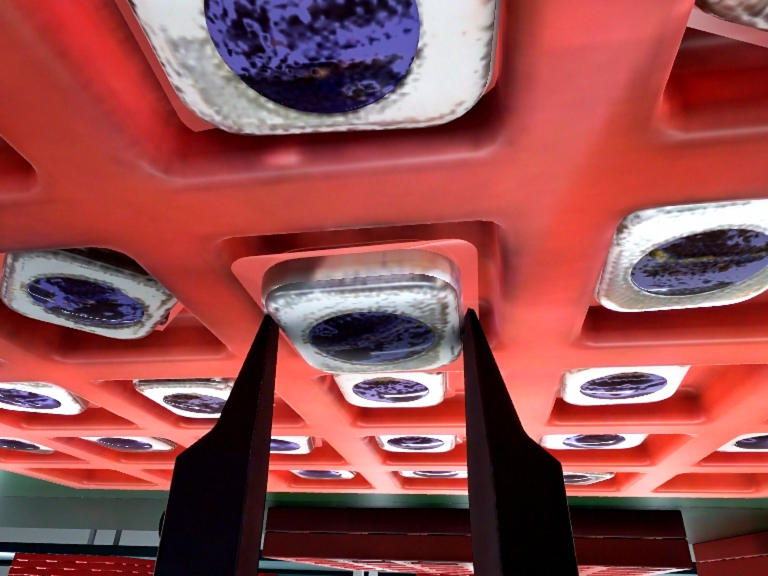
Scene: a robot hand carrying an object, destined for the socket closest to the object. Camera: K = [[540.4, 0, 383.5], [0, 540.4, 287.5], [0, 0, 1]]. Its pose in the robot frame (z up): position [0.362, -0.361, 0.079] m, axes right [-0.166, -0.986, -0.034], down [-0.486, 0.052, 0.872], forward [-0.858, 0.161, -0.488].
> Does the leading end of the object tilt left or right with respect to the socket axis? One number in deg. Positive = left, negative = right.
2
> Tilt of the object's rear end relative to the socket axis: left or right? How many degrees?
2 degrees right
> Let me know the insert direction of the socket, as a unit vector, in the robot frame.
[0.00, 0.00, -1.00]
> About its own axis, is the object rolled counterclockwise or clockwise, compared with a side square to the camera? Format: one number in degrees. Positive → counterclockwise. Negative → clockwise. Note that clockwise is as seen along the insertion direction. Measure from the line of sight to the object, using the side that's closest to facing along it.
11
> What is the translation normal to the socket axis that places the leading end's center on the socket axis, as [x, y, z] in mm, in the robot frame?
[-6.3, -0.3, 0.0]
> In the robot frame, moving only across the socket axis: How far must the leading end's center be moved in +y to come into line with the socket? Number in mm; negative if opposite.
0
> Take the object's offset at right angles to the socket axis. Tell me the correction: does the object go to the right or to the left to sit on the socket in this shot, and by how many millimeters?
To the right, 2 millimeters
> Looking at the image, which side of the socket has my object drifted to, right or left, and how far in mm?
Left, 2 mm
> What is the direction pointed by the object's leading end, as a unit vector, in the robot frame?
[0.00, 0.03, -1.00]
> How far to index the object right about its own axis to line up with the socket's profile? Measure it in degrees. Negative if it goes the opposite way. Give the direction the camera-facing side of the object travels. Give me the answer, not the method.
0
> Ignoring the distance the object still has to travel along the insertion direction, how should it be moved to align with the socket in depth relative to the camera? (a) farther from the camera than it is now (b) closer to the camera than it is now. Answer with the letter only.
a
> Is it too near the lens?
Yes
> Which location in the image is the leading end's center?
[372, 297]
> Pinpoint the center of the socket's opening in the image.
[379, 304]
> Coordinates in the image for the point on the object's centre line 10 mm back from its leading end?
[372, 340]
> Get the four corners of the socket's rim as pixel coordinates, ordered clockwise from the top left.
[203, 241], [514, 219], [505, 350], [296, 356]
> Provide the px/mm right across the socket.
4.4
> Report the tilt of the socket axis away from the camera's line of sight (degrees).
63
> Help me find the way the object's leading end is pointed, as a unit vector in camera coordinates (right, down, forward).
[0.00, -0.87, 0.49]
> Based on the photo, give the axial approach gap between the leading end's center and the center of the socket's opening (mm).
2
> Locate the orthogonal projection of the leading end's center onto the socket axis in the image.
[379, 310]
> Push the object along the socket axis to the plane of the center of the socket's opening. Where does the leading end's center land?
[372, 291]
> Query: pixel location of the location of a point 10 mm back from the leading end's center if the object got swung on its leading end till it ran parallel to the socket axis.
[370, 340]
